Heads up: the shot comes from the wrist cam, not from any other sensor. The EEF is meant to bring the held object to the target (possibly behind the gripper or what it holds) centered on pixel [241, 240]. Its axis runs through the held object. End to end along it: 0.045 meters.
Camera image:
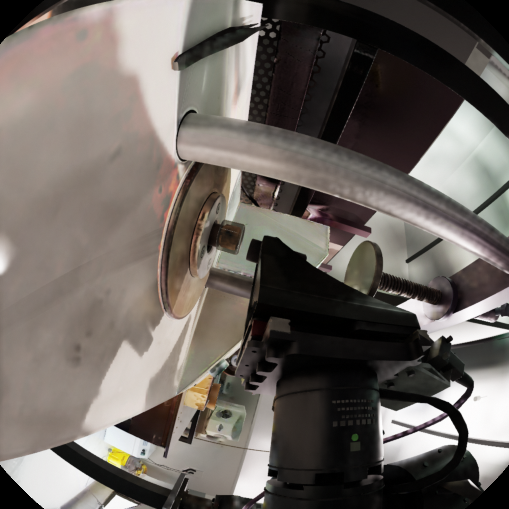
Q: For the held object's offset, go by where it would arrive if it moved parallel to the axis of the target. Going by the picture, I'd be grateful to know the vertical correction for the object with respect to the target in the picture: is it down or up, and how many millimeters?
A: Up, 5.5 mm

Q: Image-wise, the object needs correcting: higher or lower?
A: Higher

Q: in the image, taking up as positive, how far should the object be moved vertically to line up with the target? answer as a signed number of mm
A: +5.5 mm
